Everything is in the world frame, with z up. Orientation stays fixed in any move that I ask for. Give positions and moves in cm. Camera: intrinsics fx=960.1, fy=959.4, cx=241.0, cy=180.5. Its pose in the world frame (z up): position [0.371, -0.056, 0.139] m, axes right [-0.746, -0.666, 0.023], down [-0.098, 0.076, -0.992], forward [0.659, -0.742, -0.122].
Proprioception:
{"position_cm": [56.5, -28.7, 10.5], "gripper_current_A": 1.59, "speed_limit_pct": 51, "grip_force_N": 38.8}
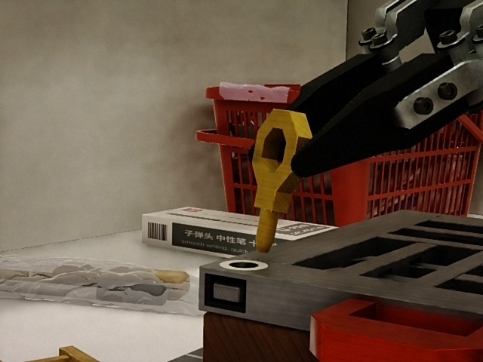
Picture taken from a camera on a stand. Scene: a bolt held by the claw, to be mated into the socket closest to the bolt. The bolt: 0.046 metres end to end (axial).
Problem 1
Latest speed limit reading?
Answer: 51%
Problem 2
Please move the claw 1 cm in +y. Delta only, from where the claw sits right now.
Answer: [0.0, 1.0, 0.0]
